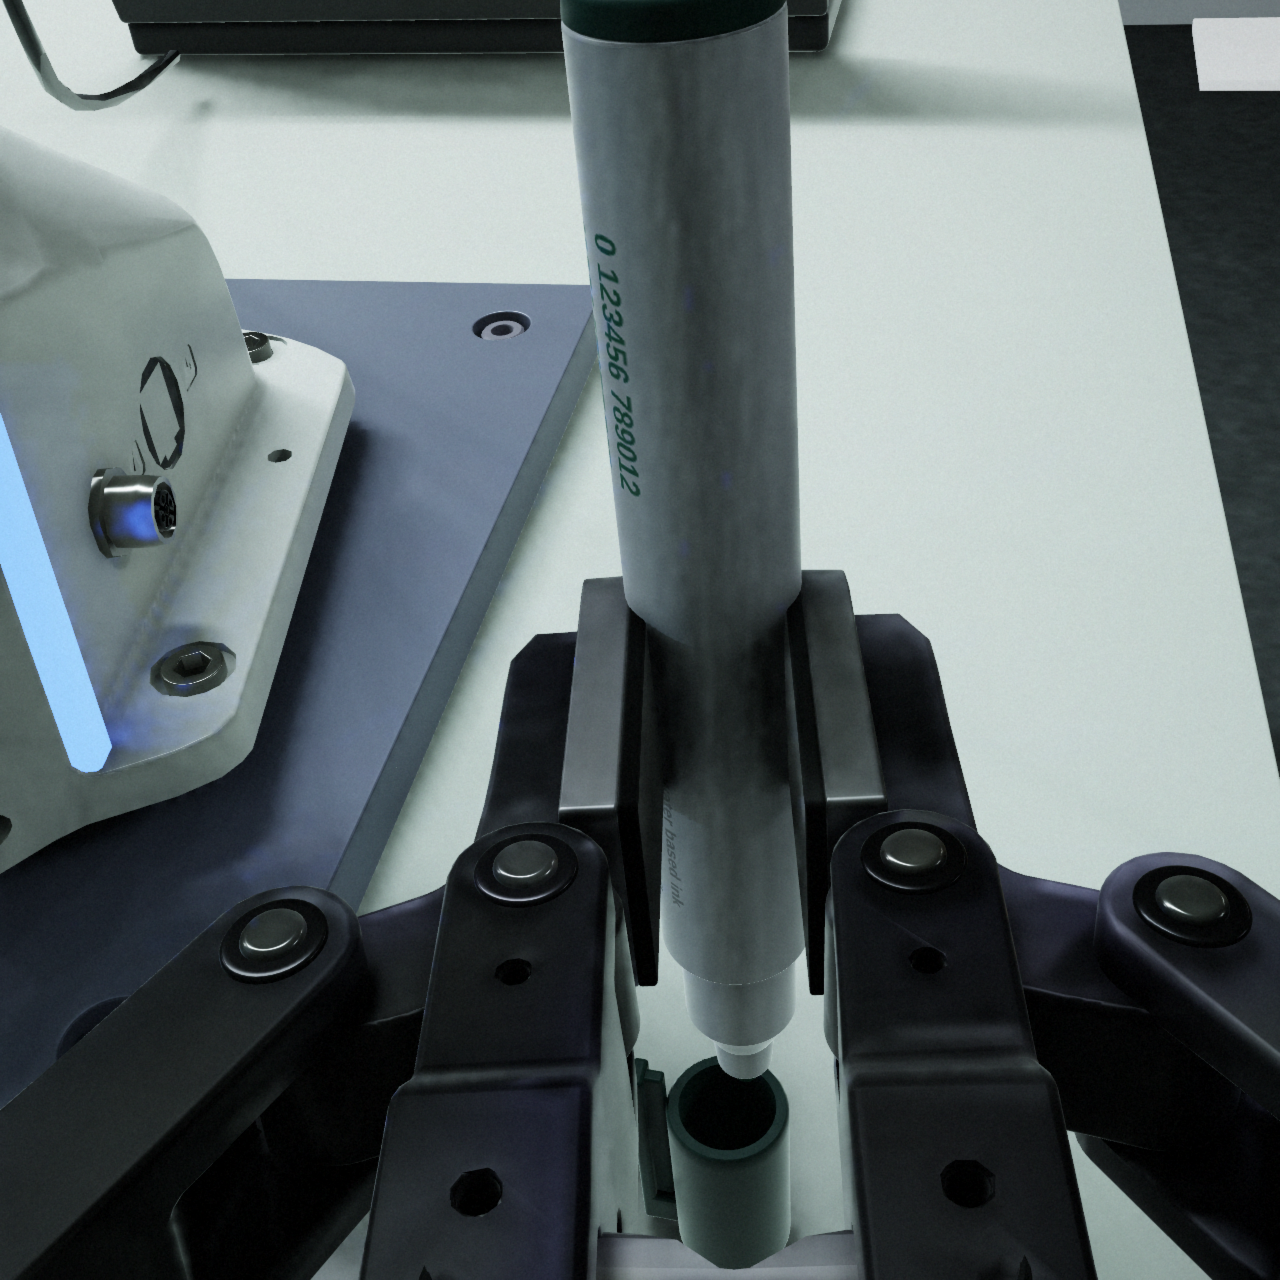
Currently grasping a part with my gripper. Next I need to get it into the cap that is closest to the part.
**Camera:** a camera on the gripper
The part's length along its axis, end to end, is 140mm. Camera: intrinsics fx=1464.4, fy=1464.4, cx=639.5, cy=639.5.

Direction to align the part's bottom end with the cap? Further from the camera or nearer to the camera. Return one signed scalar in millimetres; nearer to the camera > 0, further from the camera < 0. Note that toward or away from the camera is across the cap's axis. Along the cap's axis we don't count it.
-6.7
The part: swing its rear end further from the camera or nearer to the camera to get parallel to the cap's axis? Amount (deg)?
Nearer, 0.8 degrees
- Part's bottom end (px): x=746, y=1074
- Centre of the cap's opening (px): x=727, y=1106
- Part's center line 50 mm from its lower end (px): x=728, y=806
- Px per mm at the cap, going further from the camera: 6.2
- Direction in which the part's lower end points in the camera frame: [0.08, 0.78, 0.63]
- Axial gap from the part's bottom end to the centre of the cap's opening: 17.5 mm
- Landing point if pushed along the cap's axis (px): x=751, y=1147
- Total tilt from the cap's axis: 0.8 degrees
